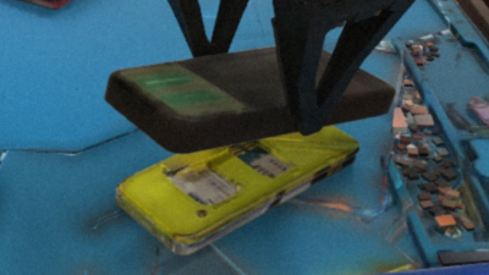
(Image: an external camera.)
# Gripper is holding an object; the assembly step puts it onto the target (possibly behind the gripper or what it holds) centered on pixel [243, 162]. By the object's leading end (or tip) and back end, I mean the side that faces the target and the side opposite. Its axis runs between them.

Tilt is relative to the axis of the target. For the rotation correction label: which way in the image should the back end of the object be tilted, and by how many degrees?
Left, 7°
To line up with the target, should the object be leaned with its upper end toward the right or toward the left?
Its upper end should be leaned toward the left.
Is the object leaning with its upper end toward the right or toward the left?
Its upper end is leaning toward the right.
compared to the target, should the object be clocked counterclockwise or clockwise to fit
counterclockwise
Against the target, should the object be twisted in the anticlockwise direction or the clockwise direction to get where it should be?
anticlockwise
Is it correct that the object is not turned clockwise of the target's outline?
No
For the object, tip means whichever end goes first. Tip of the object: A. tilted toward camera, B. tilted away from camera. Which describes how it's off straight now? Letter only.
A
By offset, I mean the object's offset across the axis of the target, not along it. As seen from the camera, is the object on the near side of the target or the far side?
near
